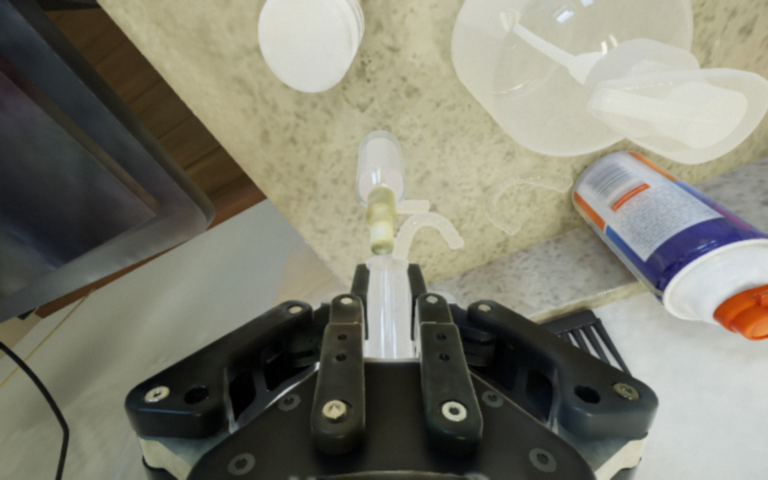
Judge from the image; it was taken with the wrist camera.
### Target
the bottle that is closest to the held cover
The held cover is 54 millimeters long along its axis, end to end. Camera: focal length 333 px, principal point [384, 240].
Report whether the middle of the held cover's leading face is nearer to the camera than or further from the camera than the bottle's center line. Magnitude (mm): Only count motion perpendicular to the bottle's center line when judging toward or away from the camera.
Further, 5.4 mm

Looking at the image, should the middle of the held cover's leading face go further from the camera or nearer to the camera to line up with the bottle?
Nearer

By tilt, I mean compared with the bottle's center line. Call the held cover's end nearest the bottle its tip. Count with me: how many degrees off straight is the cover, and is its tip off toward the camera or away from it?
25 degrees, toward the camera.

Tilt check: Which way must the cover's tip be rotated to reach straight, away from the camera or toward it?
The tip must be rotated 25° away from the camera.

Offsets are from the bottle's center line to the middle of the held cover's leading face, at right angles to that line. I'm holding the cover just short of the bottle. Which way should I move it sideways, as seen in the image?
Left.

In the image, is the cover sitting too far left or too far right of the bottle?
Right

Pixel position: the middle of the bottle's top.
[382, 248]

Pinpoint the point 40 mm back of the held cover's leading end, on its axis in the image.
[388, 345]

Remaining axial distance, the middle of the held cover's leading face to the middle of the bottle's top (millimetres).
5.1 mm

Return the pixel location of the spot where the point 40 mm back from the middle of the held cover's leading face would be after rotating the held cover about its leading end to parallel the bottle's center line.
[388, 327]

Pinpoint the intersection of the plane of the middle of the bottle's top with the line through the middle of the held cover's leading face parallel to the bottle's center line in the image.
[386, 256]
